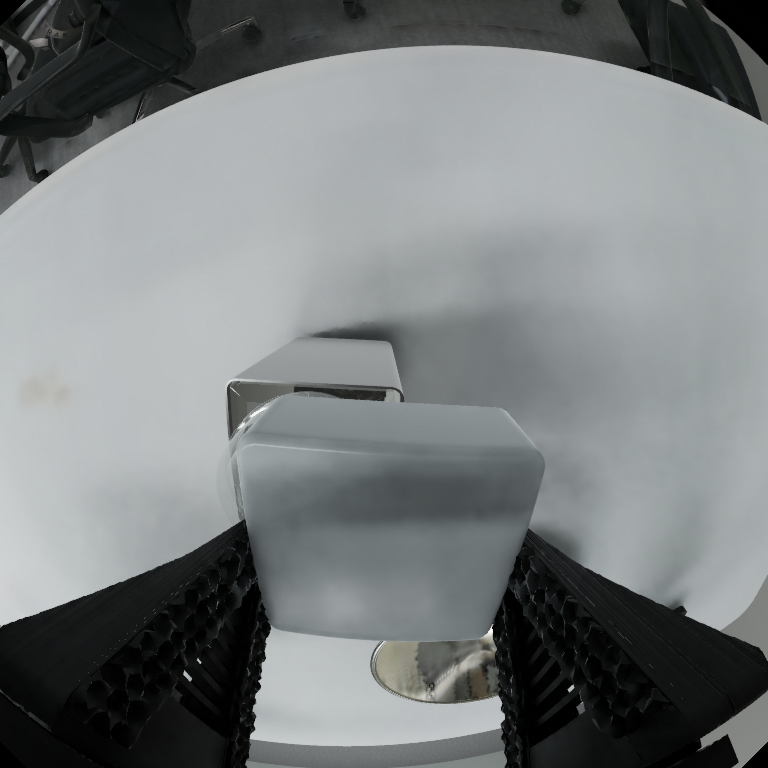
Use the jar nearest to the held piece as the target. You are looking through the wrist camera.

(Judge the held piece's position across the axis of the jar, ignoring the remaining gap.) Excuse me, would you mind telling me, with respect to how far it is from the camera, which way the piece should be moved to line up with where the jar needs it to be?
Farther from the camera

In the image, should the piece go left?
Yes
